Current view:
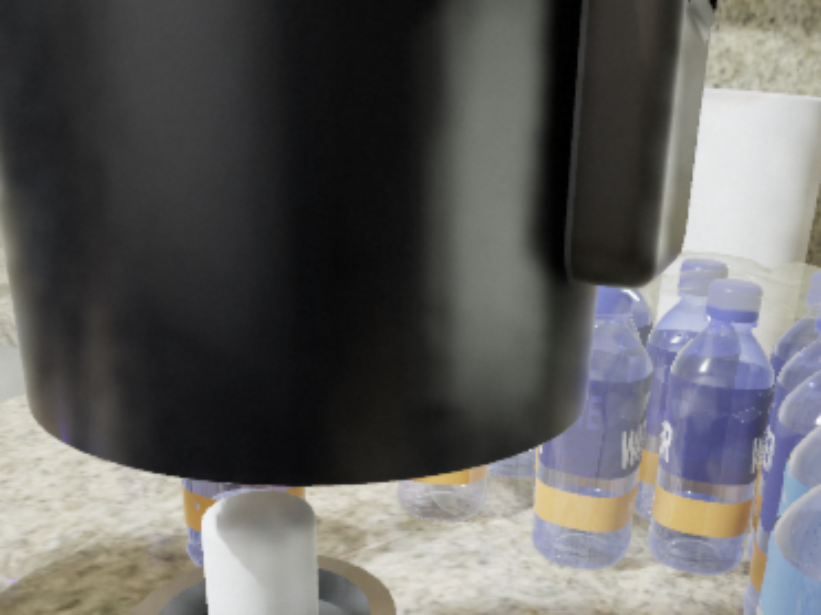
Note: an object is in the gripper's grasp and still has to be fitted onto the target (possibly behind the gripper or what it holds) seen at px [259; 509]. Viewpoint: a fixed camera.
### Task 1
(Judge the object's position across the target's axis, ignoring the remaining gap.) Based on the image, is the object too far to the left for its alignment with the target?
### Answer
No
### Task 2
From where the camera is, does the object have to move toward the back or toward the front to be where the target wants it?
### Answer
back
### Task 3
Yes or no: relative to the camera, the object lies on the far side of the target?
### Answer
No
